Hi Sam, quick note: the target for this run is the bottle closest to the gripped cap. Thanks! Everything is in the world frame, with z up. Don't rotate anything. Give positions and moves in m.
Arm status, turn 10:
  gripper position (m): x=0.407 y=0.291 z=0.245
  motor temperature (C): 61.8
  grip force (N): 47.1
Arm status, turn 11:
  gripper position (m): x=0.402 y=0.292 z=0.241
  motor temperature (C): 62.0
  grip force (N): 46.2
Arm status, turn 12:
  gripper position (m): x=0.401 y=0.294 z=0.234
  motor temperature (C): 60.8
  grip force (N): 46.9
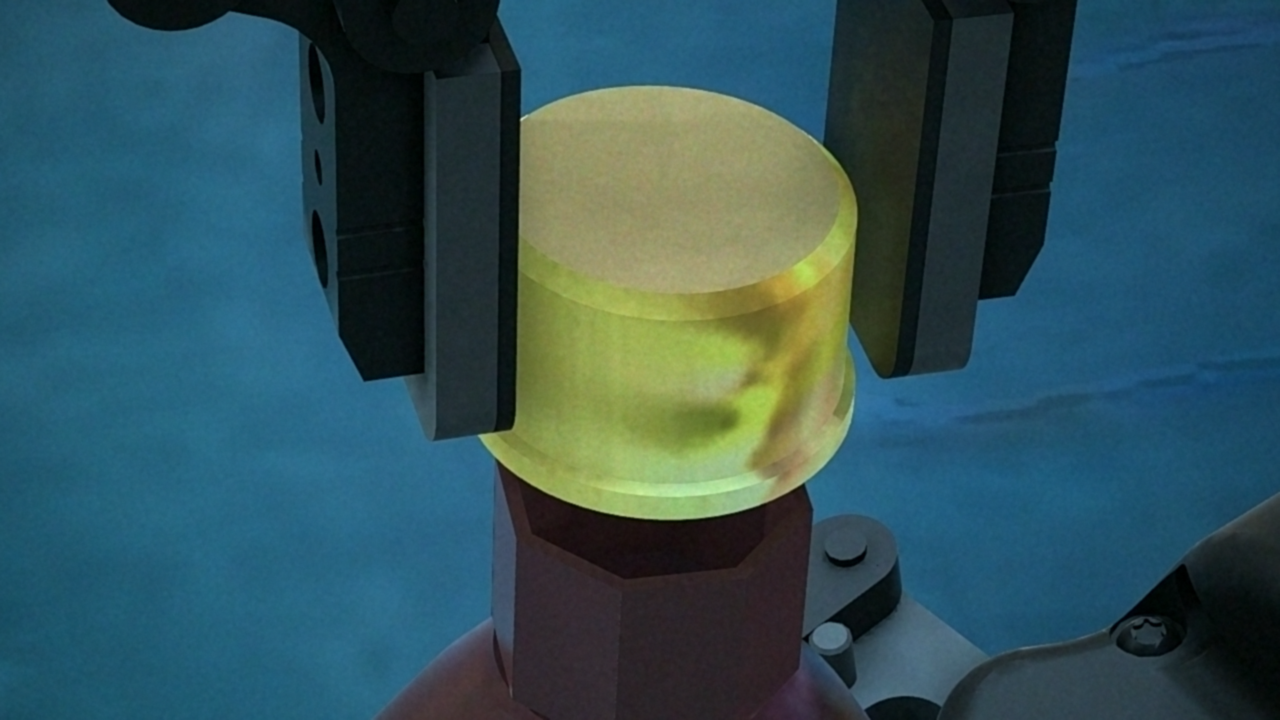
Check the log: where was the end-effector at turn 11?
x=0.402 y=0.292 z=0.241
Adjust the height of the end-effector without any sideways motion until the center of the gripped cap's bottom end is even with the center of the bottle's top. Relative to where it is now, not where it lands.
x=0.000 y=0.000 z=-0.008
